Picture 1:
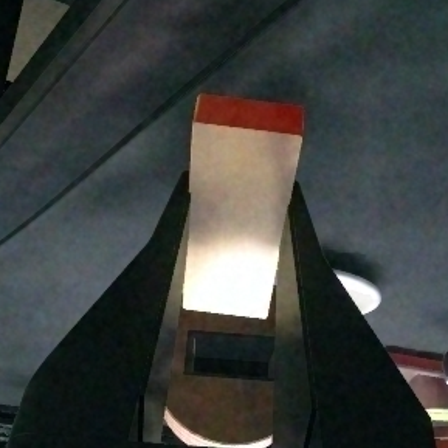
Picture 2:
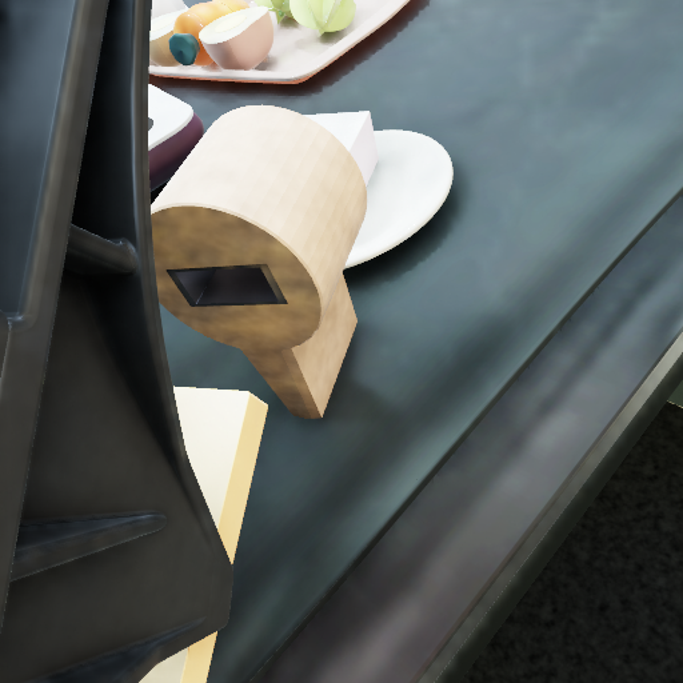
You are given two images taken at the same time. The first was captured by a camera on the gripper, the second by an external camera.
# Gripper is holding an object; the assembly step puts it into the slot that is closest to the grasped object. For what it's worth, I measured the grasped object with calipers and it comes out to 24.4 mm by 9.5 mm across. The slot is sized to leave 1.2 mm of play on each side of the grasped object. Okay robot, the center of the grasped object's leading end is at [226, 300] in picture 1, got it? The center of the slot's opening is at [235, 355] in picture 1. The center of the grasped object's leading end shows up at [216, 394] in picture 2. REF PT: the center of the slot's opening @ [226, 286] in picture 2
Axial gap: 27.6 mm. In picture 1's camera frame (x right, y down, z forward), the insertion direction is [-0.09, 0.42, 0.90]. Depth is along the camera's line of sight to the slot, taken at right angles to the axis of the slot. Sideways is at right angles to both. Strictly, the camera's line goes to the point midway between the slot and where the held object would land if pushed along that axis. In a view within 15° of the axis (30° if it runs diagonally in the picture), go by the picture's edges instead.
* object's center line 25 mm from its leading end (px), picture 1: [232, 248]
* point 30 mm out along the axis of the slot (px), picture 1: [241, 334]
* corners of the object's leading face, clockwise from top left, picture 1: [186, 281], [269, 291], [267, 319], [182, 309]
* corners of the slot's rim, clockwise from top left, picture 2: [174, 272], [260, 267], [278, 301], [195, 303]
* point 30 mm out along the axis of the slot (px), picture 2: [175, 375]
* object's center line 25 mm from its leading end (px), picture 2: [190, 497]
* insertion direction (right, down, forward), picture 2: [0.28, -0.75, 0.60]
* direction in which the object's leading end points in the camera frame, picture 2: [0.17, -0.92, 0.35]
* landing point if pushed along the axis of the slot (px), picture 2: [257, 313]
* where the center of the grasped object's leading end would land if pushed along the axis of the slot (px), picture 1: [222, 322]
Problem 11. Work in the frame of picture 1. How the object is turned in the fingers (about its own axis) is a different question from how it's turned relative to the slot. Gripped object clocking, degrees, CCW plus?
-2°
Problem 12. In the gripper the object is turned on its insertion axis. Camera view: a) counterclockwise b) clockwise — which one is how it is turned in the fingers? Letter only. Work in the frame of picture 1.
b
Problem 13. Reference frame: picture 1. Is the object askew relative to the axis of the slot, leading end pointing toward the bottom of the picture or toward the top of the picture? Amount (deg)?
18 degrees down
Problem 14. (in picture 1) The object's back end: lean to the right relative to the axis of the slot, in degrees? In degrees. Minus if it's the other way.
1
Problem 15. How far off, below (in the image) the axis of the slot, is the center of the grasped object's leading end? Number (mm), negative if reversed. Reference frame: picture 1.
-10.5
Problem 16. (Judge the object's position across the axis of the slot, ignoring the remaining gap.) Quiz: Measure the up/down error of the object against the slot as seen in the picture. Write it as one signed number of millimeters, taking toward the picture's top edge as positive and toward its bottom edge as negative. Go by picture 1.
+10.5 mm
